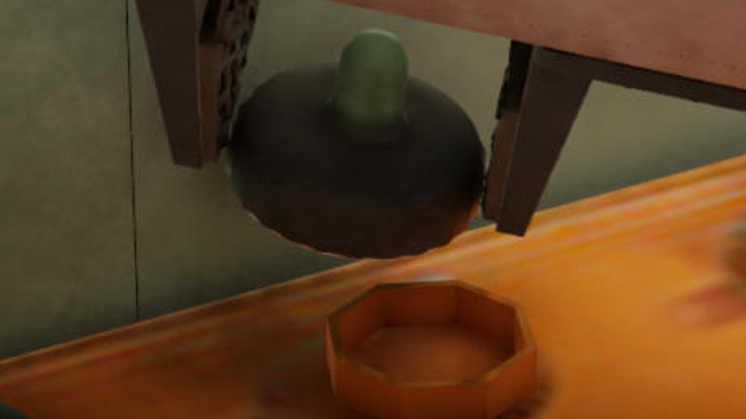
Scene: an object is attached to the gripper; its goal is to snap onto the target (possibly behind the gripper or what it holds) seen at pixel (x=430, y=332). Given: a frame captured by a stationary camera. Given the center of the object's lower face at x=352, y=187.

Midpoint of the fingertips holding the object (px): x=367, y=112
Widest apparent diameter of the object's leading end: 257 px
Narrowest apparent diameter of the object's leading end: 145 px
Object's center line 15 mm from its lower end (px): x=368, y=98
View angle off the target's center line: 59 degrees
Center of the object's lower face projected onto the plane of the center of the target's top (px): x=351, y=304

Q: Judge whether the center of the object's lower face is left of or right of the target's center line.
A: Left

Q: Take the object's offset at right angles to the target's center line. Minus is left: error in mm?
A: -11.2 mm

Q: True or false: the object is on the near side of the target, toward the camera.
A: False

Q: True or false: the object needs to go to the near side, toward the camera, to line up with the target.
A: True

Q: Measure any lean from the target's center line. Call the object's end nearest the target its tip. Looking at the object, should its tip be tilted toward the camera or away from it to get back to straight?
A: toward

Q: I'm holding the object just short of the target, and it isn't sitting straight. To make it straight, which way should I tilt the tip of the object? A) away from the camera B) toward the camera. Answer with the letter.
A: B

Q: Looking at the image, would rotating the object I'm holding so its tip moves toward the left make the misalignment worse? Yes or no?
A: Yes
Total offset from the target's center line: 13.4 mm
